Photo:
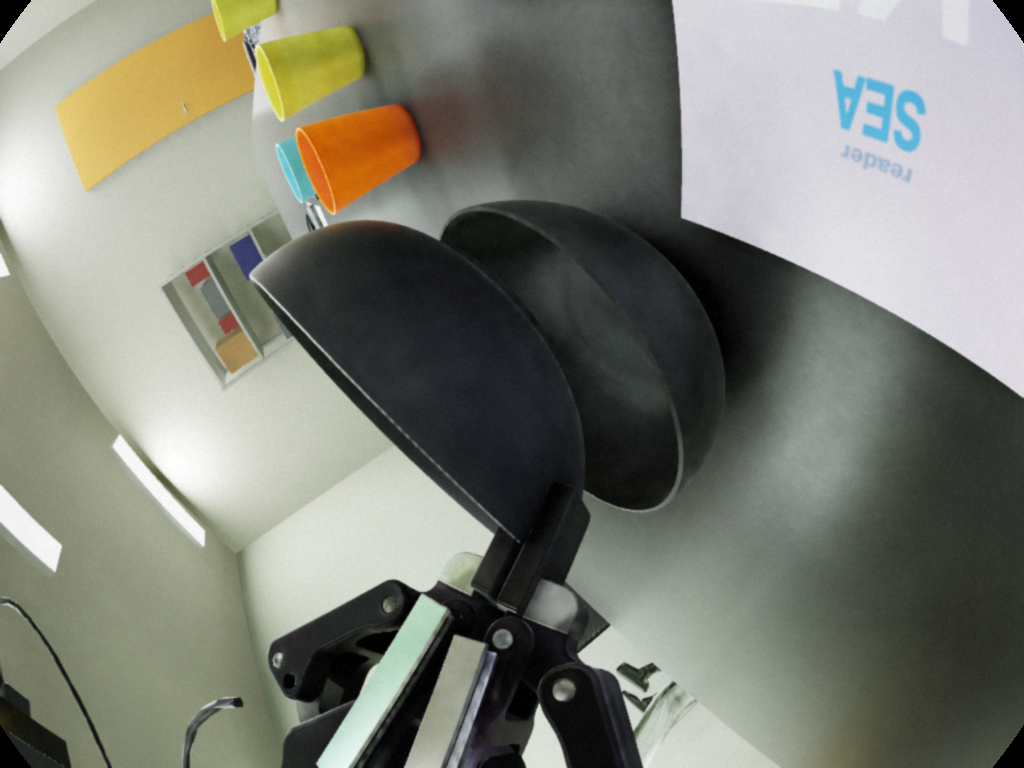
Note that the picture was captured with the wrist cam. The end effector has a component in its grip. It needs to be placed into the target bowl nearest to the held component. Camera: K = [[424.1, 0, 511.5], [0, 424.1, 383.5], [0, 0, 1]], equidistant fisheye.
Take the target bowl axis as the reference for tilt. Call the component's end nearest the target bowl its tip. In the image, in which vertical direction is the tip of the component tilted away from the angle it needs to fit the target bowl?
Up
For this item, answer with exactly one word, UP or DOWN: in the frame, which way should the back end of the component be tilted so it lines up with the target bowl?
UP
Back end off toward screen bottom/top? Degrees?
Toward screen bottom, 12°
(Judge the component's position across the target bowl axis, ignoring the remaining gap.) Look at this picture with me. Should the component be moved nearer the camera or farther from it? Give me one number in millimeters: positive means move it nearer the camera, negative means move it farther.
-6 mm
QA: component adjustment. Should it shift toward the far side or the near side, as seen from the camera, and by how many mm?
Far side, 6 mm
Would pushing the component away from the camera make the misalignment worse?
No
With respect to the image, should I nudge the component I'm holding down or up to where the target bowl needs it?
down
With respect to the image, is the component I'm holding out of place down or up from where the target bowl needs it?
up
